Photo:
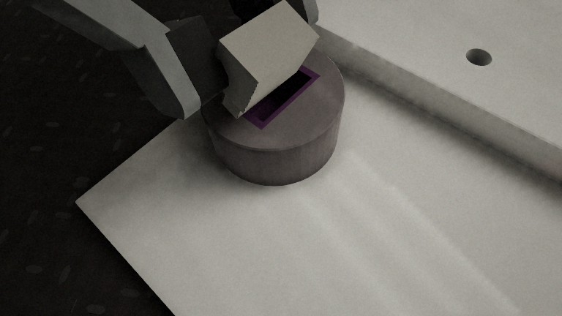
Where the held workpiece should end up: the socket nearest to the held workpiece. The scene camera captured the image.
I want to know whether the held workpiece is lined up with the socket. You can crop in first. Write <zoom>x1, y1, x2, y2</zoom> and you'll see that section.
<zoom>90, 10, 330, 250</zoom>
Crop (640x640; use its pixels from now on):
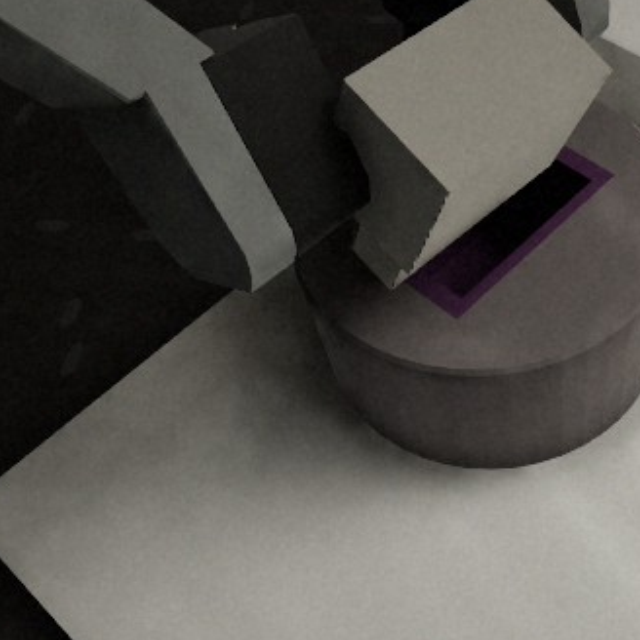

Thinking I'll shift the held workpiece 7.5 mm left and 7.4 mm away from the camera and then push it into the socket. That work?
Not yet. That move goes the wrong way. Tilt the held workpiece's top 18° left and 15° away from the camera, pivoting on its lower end. Shift the held workpiece 7.5 mm right and 7.4 mm away from the camera. Then push it straight in.

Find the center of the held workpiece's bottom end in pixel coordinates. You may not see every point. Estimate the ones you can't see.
[419, 221]

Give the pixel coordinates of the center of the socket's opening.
[483, 207]

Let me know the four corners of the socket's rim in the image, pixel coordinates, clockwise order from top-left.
[371, 234], [502, 127], [592, 180], [461, 298]

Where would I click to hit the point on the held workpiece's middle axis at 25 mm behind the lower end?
[483, 80]

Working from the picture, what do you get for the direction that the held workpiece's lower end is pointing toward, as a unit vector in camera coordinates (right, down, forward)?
[-0.31, 0.30, 0.90]

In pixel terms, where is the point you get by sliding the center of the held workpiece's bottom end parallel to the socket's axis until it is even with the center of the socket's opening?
[427, 262]

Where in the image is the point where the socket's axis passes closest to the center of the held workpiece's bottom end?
[479, 164]
